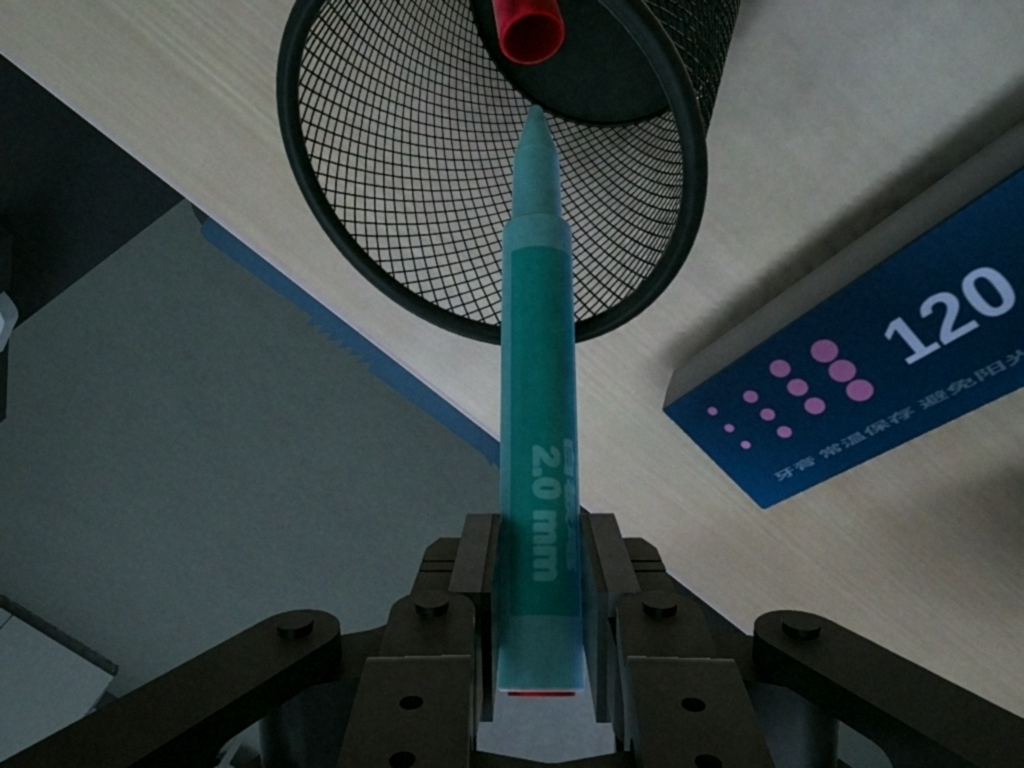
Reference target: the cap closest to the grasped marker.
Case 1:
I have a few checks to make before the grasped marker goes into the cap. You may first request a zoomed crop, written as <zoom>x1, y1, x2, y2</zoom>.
<zoom>360, 0, 650, 290</zoom>
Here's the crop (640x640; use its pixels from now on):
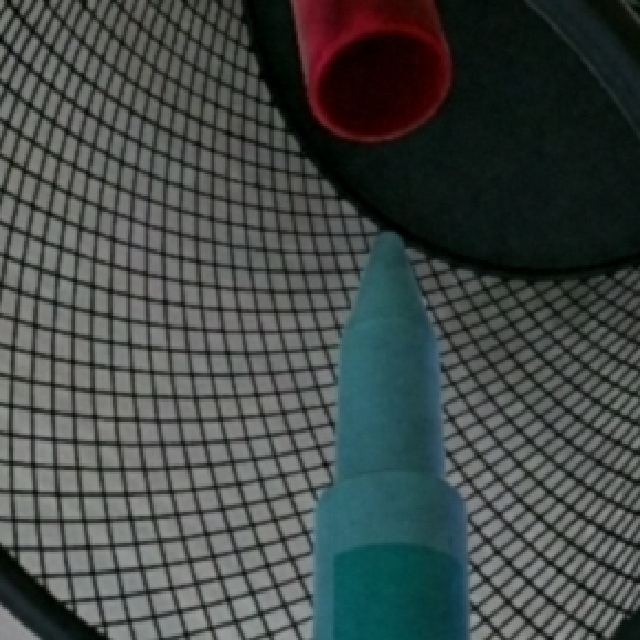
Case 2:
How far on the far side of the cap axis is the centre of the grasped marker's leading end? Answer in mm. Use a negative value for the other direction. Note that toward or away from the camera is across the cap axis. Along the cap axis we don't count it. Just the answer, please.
5.2
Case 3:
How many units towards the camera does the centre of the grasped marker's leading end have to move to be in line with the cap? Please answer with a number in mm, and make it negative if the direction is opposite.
5.2
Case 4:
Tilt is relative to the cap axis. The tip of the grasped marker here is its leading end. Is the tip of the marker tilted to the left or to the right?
The tip is tilted to the right.
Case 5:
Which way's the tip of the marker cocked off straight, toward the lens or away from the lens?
Toward
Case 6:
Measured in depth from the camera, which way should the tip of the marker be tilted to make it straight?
Away from the camera
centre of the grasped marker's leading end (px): [387, 238]
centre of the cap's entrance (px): [380, 85]
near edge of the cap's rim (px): [369, 35]
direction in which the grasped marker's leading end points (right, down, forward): [0.00, -0.93, 0.36]
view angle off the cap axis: 43°
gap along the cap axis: 17.1 mm
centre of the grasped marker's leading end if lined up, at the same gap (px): [407, 198]
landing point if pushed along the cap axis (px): [362, 127]
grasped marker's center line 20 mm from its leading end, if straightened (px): [419, 379]
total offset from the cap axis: 6.1 mm
